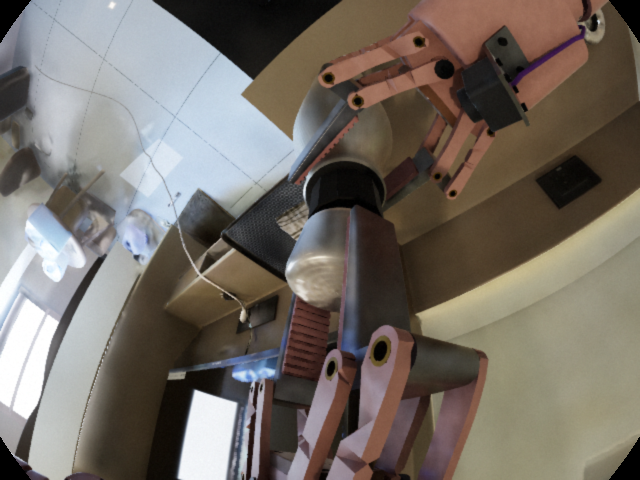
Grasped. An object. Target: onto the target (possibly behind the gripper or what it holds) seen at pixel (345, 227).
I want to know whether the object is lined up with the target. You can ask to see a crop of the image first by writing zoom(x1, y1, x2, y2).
zoom(260, 140, 430, 310)
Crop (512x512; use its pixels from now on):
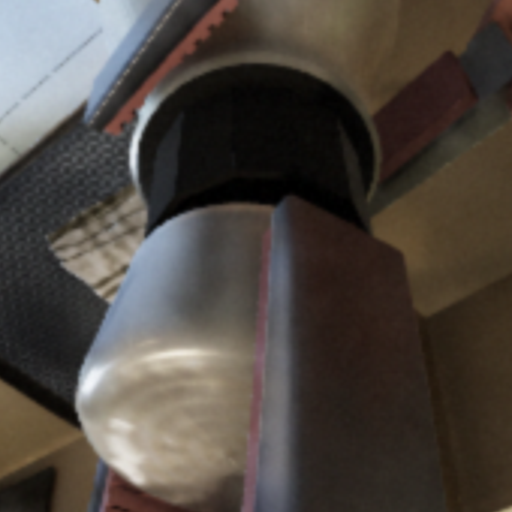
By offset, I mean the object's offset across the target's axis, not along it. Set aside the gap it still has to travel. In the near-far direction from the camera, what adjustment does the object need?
Move it nearer the camera.
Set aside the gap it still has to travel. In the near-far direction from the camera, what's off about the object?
It's too far from the camera.
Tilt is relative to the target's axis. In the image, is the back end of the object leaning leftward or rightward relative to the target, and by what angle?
Leftward, 9°
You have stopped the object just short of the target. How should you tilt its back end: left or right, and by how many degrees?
Right, 9°
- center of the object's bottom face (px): (255, 306)
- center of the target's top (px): (258, 263)
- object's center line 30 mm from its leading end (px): (226, 452)
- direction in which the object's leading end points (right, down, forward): [0.20, -0.70, 0.68]
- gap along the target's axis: 0.0060 m
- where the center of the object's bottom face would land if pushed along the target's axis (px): (255, 281)
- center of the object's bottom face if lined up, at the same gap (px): (258, 287)
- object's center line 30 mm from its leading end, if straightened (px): (257, 454)
